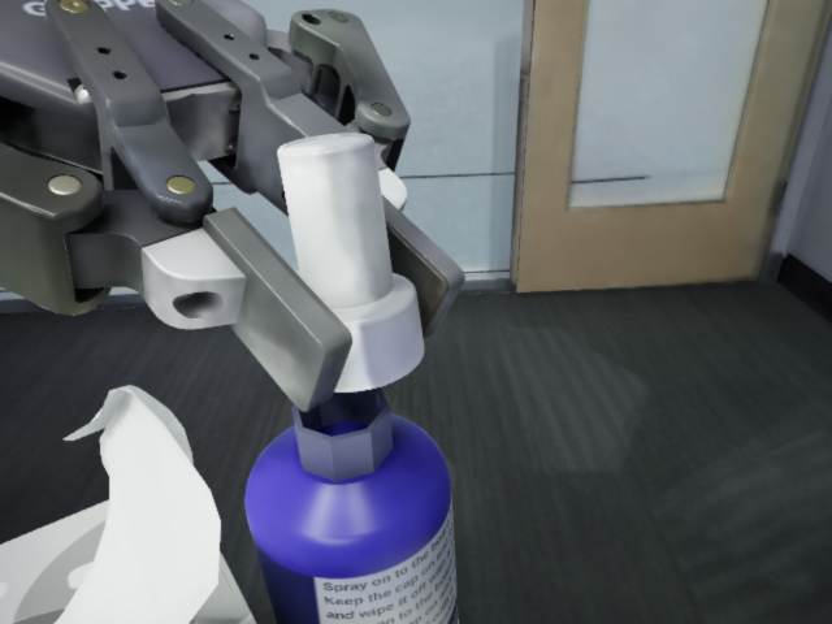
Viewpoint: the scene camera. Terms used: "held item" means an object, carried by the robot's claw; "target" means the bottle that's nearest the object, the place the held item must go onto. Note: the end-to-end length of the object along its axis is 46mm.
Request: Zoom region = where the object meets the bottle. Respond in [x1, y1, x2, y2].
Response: [250, 60, 740, 550]
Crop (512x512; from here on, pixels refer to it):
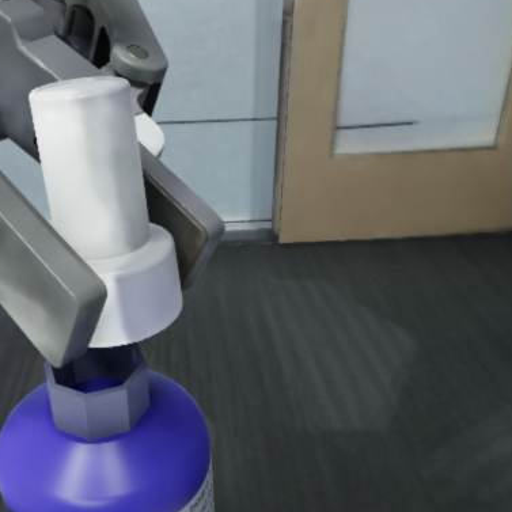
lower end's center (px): (115, 310)
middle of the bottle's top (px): (95, 363)
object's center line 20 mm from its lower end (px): (101, 222)
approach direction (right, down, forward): [0.03, 0.88, 0.48]
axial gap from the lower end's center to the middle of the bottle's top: 1.41 cm
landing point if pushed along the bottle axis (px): (119, 363)
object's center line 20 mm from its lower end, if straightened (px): (107, 223)
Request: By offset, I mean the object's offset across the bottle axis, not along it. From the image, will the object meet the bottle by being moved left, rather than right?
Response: Yes
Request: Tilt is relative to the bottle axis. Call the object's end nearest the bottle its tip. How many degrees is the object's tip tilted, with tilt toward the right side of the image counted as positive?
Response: 3°
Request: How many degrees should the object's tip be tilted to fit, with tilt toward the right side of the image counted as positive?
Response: -3°
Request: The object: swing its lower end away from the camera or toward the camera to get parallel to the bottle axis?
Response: away
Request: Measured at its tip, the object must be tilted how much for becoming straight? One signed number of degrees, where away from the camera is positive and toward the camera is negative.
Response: +4°
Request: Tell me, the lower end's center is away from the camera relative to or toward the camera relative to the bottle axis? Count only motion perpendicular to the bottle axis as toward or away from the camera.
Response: toward
